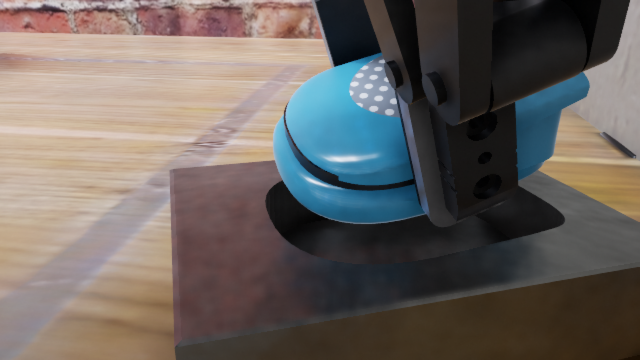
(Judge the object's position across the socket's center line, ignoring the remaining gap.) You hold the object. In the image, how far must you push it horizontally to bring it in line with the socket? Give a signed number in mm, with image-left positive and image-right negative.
-1.6 mm
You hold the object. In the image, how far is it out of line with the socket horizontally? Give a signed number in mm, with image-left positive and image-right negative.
+1.6 mm
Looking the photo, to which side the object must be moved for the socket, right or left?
Right
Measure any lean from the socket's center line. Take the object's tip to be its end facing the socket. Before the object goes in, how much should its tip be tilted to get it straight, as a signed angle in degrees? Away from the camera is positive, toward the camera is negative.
-15.5°
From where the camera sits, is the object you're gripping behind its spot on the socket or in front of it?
Behind
